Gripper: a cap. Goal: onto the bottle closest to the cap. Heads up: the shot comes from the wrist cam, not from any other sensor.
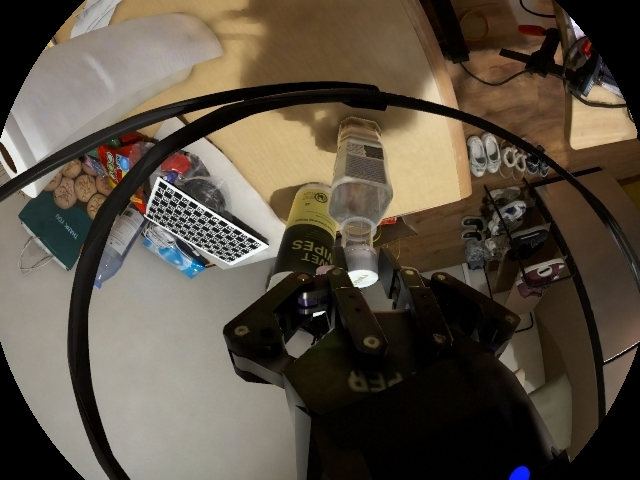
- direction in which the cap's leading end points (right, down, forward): [0.00, -0.79, 0.61]
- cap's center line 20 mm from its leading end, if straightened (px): [355, 277]
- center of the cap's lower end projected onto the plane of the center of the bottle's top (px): [357, 248]
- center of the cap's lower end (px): [356, 255]

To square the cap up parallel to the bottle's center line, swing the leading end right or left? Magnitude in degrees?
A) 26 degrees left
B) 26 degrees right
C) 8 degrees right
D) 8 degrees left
C
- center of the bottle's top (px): [357, 248]
